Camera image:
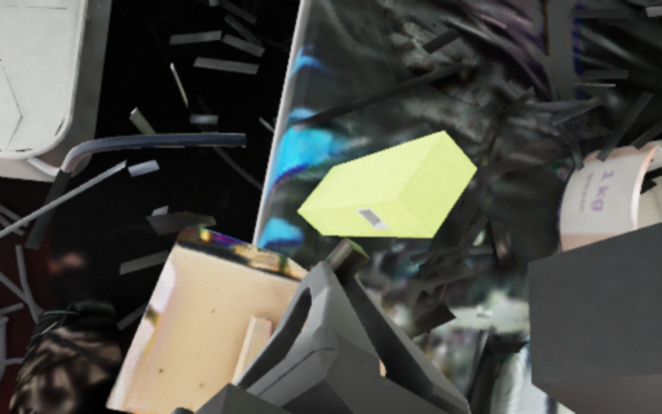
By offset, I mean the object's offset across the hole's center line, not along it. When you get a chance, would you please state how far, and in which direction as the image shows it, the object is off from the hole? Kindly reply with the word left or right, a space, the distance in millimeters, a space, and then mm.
right 1.8 mm
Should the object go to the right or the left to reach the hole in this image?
The left
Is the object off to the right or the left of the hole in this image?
The right
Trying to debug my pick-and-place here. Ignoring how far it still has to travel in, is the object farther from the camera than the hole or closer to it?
Closer
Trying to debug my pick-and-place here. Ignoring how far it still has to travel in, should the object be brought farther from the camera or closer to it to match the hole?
Farther
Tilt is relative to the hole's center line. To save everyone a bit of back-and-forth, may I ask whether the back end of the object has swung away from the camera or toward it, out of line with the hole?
Away
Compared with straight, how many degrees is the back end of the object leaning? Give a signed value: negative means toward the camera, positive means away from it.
+27°
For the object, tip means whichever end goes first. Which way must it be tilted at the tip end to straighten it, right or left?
left
